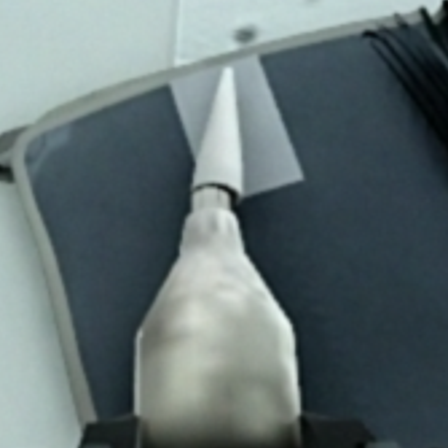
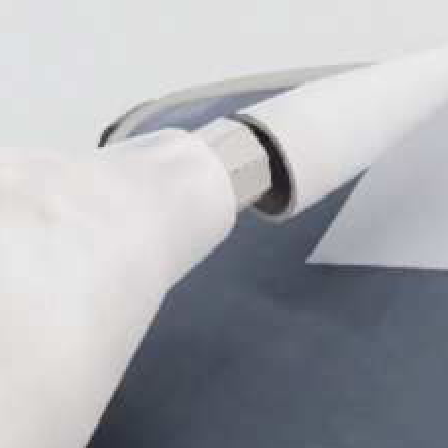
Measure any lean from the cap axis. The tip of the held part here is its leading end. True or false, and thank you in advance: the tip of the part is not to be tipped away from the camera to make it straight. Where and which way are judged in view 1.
True
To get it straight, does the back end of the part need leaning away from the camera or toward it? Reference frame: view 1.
Away from the camera
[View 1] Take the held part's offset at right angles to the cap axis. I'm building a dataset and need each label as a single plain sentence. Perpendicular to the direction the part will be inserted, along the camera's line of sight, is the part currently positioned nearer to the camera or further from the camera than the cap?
It is positioned nearer to the camera.
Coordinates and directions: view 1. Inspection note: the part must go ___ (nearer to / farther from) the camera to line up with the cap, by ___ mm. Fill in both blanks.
Farther from, 1.4 mm
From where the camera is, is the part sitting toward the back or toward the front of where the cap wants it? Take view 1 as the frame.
front
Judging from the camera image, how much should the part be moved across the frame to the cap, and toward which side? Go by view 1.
1.8 mm toward the right
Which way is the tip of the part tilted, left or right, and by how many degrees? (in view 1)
Left, 6 degrees
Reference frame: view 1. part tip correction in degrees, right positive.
6
